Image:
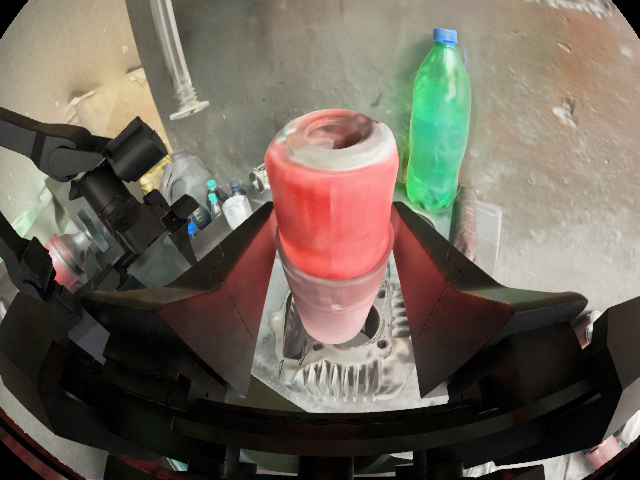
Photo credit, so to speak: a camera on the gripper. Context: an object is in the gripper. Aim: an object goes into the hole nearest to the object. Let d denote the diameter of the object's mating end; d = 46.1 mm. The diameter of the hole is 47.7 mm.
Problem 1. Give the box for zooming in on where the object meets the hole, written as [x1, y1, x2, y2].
[130, 40, 510, 420]
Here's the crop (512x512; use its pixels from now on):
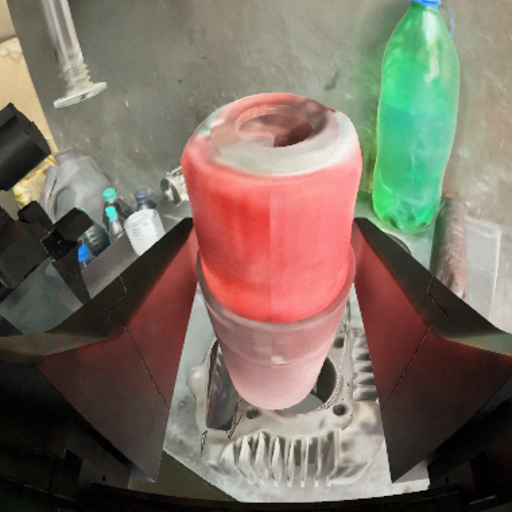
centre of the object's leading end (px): (273,367)
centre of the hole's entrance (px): (296,377)
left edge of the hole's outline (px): (256,381)
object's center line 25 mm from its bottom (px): (274,349)
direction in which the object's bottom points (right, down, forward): [0.04, 0.58, 0.82]
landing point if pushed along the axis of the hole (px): (277,390)
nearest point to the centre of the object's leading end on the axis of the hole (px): (294,353)

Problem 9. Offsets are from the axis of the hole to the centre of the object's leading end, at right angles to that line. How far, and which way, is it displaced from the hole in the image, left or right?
11.9 mm left

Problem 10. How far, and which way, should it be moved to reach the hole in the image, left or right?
11.9 mm right

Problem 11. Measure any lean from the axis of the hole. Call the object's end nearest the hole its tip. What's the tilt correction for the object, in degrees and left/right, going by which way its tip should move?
4° right

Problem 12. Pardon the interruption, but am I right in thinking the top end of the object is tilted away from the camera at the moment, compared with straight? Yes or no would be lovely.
No

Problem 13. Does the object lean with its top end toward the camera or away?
toward

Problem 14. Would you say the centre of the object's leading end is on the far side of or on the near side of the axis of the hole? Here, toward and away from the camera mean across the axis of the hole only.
near side

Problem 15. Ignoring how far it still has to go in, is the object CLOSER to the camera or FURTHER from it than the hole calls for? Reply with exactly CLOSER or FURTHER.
CLOSER
